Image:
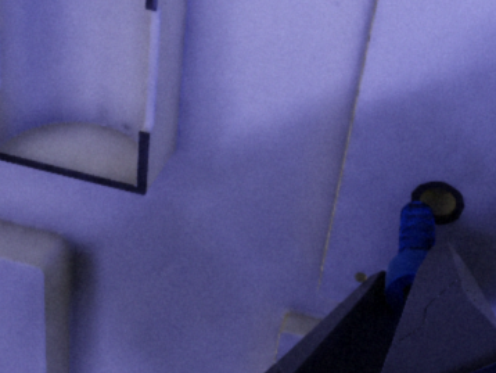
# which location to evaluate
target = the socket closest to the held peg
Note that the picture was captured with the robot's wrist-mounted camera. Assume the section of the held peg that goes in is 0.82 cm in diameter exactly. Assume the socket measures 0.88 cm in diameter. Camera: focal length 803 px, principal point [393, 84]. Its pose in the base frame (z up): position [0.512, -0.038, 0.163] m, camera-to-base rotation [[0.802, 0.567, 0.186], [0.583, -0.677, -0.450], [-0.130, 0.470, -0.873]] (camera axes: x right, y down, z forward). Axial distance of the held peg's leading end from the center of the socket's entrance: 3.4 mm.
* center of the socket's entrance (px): [437, 203]
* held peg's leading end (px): [417, 215]
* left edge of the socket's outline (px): [419, 200]
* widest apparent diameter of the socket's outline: 37 px
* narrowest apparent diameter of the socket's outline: 30 px
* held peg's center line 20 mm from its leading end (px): [416, 271]
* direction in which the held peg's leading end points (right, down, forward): [0.04, -0.46, 0.89]
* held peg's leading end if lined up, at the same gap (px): [436, 211]
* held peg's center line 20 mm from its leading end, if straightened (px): [408, 271]
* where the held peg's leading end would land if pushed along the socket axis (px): [419, 206]

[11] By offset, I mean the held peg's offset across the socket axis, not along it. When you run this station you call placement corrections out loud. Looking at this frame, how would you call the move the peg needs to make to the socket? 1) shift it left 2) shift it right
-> 2

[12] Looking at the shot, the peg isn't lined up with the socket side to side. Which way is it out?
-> Left

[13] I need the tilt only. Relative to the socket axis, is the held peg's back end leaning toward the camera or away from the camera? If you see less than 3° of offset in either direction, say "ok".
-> ok

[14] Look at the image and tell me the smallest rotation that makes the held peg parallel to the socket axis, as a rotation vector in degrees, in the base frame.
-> [4, -3, 0]

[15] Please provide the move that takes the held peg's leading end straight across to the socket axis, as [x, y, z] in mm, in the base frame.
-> [2.7, 3.8, 0.0]

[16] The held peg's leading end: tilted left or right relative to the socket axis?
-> left

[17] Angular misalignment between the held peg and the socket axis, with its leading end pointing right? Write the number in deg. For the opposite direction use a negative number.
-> -5

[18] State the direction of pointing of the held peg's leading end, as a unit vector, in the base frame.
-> [-0.06, -0.07, -1.00]
